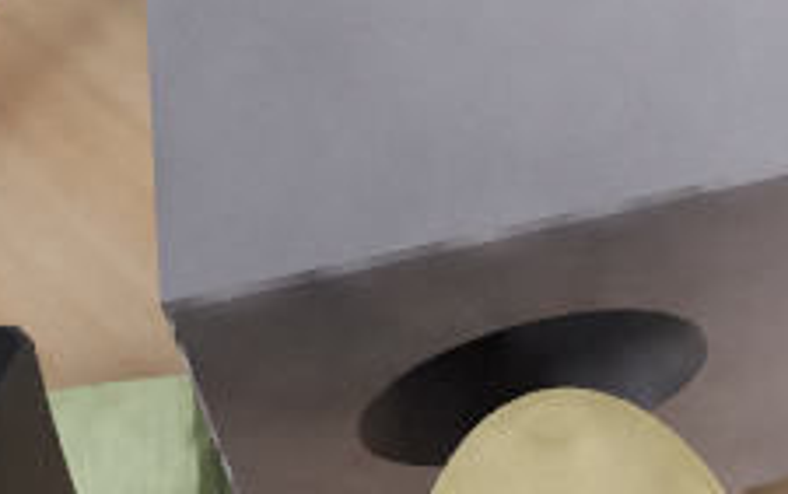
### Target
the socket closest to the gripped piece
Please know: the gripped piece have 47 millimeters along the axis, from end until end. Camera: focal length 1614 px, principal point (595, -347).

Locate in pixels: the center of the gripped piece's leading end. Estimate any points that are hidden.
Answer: (537, 402)
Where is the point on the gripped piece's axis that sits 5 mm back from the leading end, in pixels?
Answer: (549, 453)
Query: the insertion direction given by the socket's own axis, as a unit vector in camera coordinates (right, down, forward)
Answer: [-0.23, -0.67, 0.70]
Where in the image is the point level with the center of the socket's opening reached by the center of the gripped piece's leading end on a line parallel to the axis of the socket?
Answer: (532, 377)
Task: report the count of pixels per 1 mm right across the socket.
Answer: 10.1
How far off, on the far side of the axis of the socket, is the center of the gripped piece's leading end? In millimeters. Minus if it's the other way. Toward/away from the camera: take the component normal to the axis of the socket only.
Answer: -4.0
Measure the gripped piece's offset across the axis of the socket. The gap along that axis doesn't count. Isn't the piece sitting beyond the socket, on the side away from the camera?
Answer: No
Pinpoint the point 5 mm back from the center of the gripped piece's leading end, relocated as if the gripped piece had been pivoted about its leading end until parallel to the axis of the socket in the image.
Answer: (548, 454)
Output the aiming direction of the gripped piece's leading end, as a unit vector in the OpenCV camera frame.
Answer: [-0.24, -0.63, 0.74]
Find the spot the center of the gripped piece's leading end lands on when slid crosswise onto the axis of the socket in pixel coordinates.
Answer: (541, 417)
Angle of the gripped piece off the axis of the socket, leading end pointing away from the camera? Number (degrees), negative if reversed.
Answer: 3
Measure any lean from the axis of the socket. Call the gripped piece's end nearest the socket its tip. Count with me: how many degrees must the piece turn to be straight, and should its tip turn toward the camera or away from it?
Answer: 3 degrees, toward the camera.
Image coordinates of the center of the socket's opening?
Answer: (536, 392)
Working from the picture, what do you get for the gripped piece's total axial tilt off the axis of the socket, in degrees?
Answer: 3 deg
